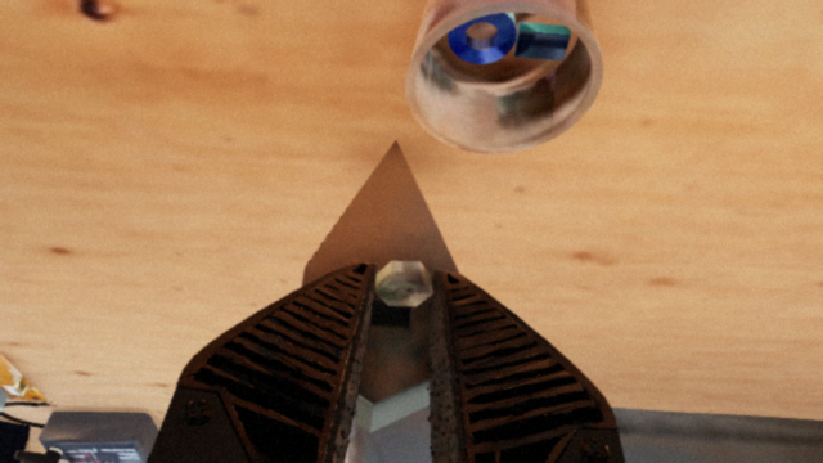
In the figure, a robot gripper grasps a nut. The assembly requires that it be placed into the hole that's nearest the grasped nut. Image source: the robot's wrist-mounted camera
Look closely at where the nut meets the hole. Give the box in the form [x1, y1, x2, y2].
[310, 180, 490, 360]
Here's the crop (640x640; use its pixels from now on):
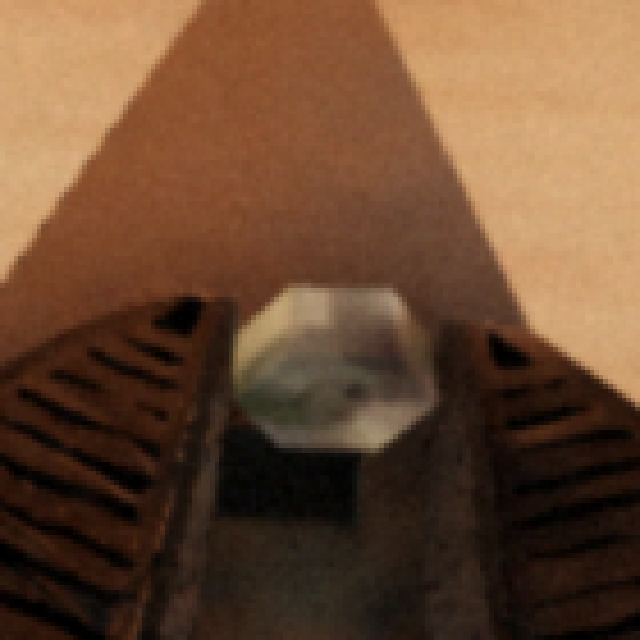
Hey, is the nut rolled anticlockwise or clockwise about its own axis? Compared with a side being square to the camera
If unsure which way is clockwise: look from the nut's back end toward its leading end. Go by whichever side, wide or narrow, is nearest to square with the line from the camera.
Anticlockwise
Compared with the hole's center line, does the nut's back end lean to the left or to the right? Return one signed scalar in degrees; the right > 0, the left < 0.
+0.4
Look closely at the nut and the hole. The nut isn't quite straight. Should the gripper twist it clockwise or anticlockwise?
clockwise
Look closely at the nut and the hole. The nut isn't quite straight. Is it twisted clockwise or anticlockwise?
anticlockwise
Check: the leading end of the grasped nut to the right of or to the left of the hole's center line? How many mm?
Right, 4 mm
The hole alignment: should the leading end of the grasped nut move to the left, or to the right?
Left
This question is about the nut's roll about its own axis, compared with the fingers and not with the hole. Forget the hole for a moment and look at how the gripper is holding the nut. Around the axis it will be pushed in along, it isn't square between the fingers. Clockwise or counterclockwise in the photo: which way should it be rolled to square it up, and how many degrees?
clockwise, 5.8 degrees
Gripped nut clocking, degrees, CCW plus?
+5.8°
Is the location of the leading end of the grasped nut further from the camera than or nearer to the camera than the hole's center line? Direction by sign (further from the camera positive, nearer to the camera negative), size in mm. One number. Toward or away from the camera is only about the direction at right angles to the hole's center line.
+2
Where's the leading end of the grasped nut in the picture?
(327, 416)
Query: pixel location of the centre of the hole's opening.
(253, 472)
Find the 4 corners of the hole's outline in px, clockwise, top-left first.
(149, 419), (364, 437), (359, 526), (138, 508)
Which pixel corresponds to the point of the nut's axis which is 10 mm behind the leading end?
(340, 332)
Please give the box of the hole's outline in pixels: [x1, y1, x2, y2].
[138, 419, 364, 526]
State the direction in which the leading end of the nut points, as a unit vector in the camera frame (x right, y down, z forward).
[-0.10, 0.61, 0.78]
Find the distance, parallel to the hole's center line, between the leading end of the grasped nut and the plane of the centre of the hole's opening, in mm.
6 mm
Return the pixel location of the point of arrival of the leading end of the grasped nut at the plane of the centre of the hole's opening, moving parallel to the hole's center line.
(321, 457)
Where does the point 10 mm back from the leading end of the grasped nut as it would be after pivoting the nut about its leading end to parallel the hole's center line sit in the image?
(339, 337)
